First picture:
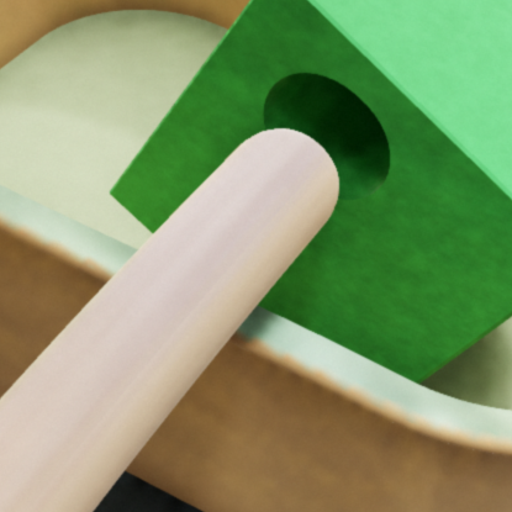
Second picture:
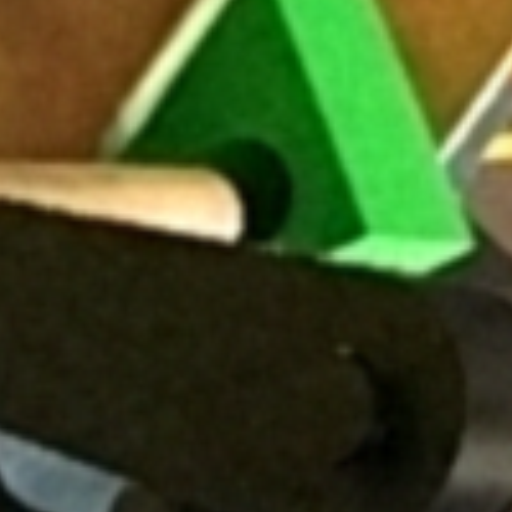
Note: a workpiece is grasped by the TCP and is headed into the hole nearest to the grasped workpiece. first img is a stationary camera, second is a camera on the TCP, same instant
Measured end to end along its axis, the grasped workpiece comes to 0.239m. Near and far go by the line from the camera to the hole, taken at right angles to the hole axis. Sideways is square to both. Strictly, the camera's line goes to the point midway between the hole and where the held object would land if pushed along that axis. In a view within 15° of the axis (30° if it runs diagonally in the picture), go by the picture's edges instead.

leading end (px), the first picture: (299, 165)
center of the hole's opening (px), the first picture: (325, 138)
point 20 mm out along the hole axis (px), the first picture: (252, 214)
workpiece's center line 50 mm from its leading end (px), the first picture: (101, 402)
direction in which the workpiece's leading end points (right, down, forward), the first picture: [0.39, -0.61, 0.69]
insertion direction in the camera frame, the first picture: [0.46, -0.61, 0.65]
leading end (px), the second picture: (210, 215)
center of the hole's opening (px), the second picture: (237, 196)
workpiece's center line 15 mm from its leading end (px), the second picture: (159, 217)
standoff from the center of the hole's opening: 11.6 mm
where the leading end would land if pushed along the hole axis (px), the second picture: (245, 219)
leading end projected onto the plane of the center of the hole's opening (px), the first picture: (341, 121)
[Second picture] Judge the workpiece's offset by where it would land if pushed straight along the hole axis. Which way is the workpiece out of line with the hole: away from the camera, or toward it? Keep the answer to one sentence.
It is out of line toward the camera.
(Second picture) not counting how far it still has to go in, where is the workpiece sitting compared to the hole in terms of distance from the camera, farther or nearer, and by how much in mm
nearer, 2.3 mm
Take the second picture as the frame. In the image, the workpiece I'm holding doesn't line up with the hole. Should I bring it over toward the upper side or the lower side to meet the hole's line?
upper
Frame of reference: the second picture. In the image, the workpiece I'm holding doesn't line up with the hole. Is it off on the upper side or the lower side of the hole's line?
lower
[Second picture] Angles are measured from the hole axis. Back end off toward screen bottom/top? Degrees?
Toward screen bottom, 5°
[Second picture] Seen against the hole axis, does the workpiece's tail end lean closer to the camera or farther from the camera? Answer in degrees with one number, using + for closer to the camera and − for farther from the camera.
0
